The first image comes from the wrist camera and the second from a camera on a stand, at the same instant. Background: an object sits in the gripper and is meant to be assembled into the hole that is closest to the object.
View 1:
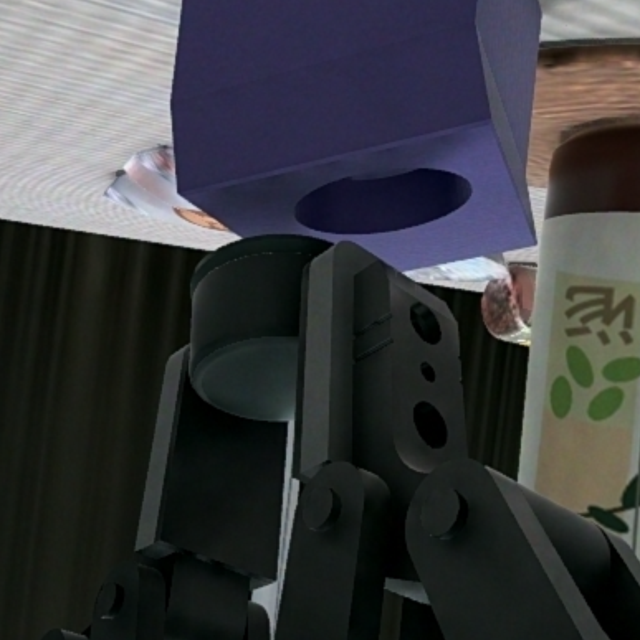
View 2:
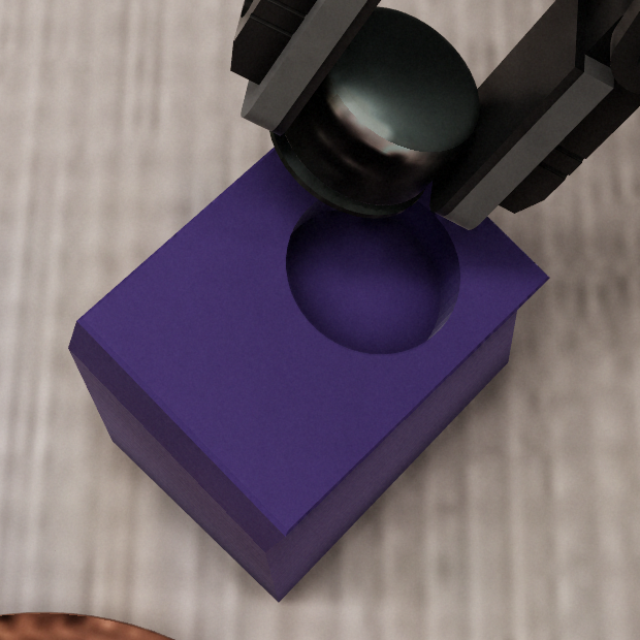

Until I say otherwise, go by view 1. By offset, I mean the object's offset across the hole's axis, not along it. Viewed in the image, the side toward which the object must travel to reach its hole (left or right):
Right
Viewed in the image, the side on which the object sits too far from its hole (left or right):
Left
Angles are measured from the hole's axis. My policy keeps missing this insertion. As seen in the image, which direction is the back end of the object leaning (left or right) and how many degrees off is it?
Left, 3 degrees
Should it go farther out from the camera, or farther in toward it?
Farther out from the camera, 1.9 mm.
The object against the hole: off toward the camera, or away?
toward the camera
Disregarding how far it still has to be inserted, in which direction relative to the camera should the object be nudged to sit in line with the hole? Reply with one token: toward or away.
away
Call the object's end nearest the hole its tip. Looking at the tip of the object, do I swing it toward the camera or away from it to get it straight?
Toward
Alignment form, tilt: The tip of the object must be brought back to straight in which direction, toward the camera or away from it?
The tip must be brought back 19° toward the camera.
